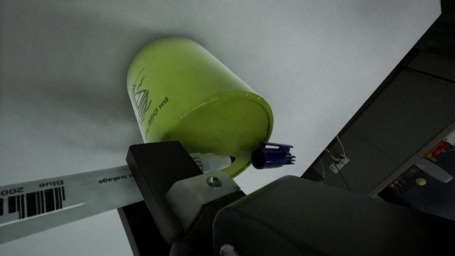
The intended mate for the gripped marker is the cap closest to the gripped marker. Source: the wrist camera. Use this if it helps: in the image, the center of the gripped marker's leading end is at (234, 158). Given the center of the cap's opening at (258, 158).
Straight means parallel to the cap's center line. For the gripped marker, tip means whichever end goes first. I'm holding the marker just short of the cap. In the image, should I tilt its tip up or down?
Down

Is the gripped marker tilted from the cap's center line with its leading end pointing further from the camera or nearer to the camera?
Further

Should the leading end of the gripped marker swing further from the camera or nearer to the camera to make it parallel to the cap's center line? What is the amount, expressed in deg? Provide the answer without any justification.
Nearer, 7°
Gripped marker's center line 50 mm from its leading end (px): (161, 176)
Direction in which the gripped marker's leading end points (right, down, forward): [0.67, -0.03, 0.74]
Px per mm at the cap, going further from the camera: 1.1
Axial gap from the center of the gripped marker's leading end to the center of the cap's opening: 23.0 mm
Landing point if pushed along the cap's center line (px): (258, 158)
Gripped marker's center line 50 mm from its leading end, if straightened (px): (155, 160)
